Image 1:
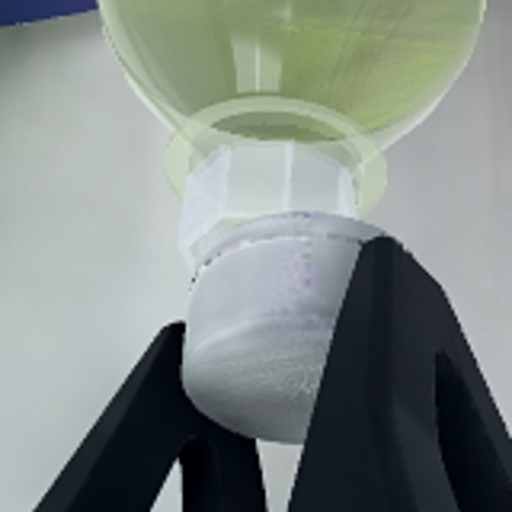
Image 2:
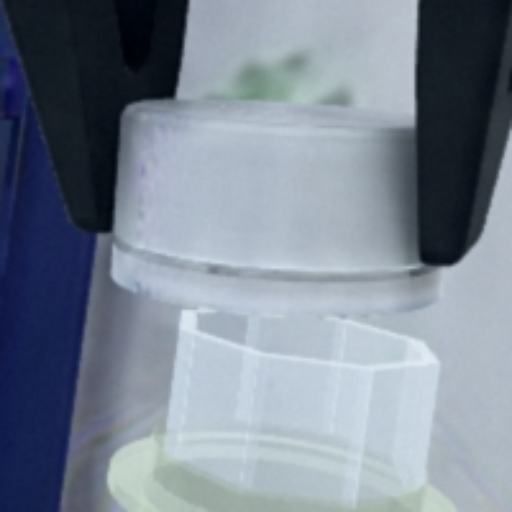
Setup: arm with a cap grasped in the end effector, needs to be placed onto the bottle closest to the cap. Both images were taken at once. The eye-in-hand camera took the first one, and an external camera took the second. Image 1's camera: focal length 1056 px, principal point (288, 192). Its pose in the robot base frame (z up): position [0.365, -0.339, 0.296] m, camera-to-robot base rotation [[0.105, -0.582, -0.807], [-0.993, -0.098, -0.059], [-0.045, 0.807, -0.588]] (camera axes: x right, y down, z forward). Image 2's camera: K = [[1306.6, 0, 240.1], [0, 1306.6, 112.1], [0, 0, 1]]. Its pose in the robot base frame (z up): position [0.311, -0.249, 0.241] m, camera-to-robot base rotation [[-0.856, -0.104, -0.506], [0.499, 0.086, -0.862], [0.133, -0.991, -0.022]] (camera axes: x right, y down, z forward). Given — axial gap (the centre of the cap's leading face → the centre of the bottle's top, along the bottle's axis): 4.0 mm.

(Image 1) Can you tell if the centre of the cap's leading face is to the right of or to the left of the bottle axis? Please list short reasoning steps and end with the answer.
Leading end at (307, 286), bottle at (269, 259)
Gap along the axis ≈ 4.0 mm
Pushed straight on, it lands at (308, 260)
Its miss has a component of 39.0 px to the right
Scale that way ≈ 7.37 px/mm
Offset = 39.0 / 7.37 = 5.3 mm
So: Right
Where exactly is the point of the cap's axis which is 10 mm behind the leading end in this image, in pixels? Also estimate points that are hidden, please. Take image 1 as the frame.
(304, 350)
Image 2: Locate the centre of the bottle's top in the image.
(305, 335)
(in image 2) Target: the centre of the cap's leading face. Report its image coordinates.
(276, 280)
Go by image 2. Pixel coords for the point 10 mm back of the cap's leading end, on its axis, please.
(282, 174)
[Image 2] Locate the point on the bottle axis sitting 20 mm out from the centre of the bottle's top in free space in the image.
(334, 116)
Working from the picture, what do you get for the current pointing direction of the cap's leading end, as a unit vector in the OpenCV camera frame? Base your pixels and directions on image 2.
[-0.06, 1.00, 0.07]
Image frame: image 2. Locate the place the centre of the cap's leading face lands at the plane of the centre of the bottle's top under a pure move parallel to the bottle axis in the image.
(270, 322)
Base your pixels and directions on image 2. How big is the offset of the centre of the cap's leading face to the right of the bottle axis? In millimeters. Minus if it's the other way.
-3.3
